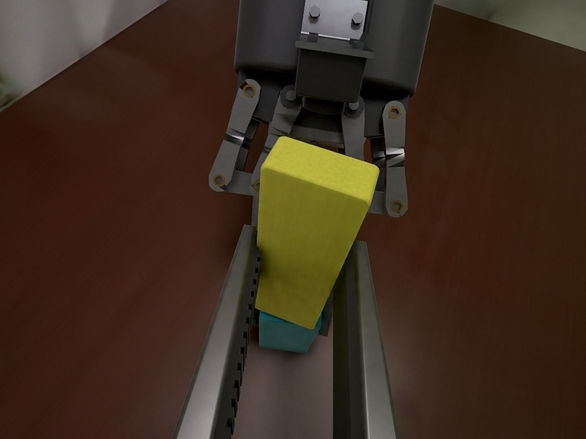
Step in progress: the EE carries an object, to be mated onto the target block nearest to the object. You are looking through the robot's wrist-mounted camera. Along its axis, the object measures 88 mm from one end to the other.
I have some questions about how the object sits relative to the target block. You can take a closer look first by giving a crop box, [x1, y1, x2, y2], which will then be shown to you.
[150, 150, 410, 410]
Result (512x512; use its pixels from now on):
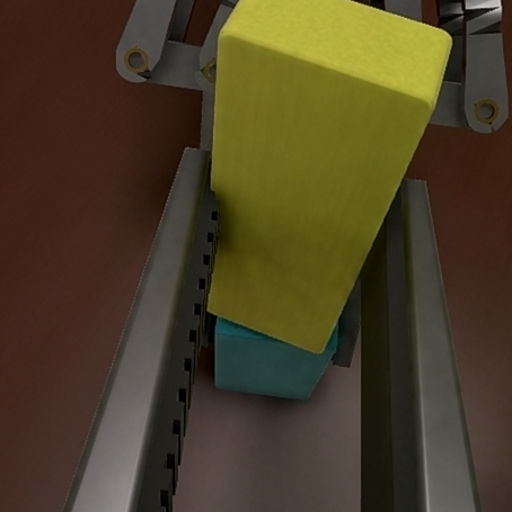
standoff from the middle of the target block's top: 2 mm

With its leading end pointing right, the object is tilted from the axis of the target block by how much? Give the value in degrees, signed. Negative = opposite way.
-1
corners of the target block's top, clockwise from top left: (224, 273), (340, 289), (336, 349), (214, 333)

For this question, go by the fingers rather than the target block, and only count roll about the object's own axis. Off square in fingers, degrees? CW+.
+14°

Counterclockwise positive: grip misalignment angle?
-14°

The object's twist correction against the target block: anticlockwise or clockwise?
The twist correction is anticlockwise.

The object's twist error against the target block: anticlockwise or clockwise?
The twist error is clockwise.

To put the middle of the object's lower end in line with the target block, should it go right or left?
right

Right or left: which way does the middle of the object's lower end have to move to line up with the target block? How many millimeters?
right, 2 mm
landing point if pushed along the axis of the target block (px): (271, 310)
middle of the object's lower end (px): (271, 308)
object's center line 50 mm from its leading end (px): (300, 192)
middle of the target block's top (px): (279, 310)
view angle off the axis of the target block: 18°

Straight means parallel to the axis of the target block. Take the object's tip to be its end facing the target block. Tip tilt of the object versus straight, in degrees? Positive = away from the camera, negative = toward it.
-6°
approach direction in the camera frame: [-0.08, 0.53, 0.85]
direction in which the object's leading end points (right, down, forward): [-0.11, 0.60, 0.79]
